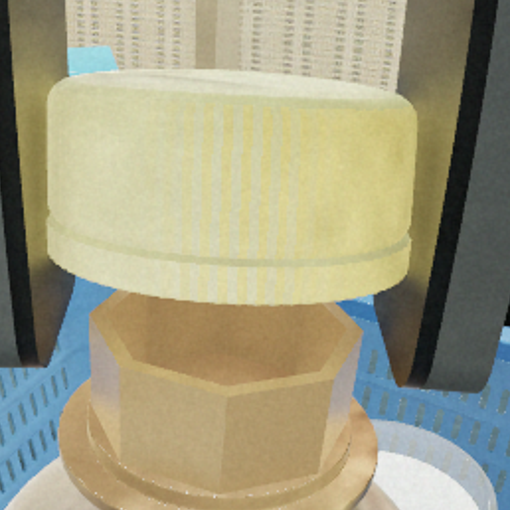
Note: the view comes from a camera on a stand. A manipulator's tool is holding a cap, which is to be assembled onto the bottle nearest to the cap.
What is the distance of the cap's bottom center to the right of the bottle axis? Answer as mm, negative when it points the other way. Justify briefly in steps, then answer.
Bottom at [227, 248], bottle at [226, 320]
Gap along the axis ≈ 8.1 mm
Pushed straight on, it lands at [222, 330]
Its miss has a component of 3.3 px to the left
Scale that way ≈ 11.11 px/mm
Offset = 3.3 / 11.11 = 0.3 mm
Final answer: -0.3

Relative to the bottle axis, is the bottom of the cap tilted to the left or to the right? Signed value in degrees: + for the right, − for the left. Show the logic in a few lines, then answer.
Bottom at [227, 248]
10 mm back along its center line: [233, 131]
If it were straight, that would be at [235, 135]
The difference has a component of 2.1 px to the left
At about 12.48 px/mm, that's 2.1 / 12.48 = 0.2 mm
Its back end leans asin(0.2 / 10) = 1° that way, so its bottom points to the right
Final answer: 1

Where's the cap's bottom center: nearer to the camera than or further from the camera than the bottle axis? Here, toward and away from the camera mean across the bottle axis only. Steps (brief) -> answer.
Bottom at [227, 248], bottle at [226, 320]
Gap along the axis ≈ 8.1 mm
Pushed straight on, it lands at [222, 330]
Its miss has a component of 10.4 px nearer to the camera
Scale that way ≈ 5.35 px/mm
Offset = 10.4 / 5.35 = 1.9 mm
Final answer: nearer

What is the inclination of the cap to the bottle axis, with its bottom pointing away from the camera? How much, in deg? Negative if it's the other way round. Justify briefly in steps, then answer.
If it were straight, the cap would be seen about 66° from end-on
It's seen about 75° from end-on
Its back end leans 75 - 66 = 9° further from the camera, so its bottom points nearer to the camera
Final answer: -9
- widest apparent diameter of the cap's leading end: 362 px
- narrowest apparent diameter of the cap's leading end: 96 px
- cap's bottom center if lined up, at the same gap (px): [232, 239]
